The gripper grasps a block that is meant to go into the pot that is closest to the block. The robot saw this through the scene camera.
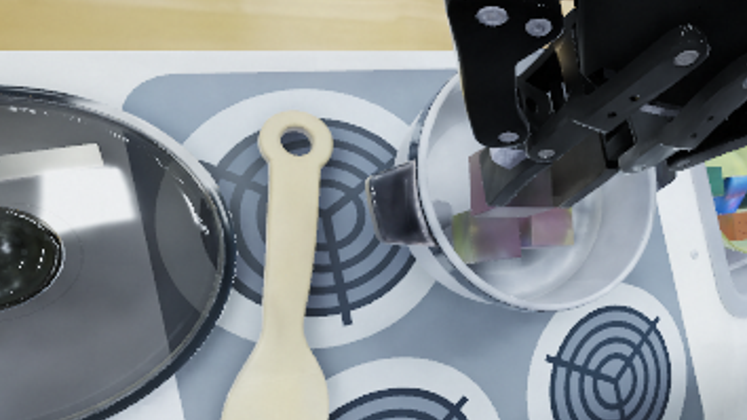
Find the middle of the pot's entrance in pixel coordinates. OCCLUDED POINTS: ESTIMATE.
[556, 175]
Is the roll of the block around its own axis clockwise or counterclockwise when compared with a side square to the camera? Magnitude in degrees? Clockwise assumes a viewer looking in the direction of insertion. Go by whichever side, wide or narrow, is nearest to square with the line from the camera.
23° clockwise
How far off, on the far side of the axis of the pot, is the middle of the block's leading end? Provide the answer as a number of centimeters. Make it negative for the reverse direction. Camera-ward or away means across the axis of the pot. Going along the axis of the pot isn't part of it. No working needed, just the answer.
-3.23
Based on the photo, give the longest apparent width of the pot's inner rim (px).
257
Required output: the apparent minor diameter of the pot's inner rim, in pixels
220
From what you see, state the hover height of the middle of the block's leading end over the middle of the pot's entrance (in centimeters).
0.57
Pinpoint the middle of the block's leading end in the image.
[498, 187]
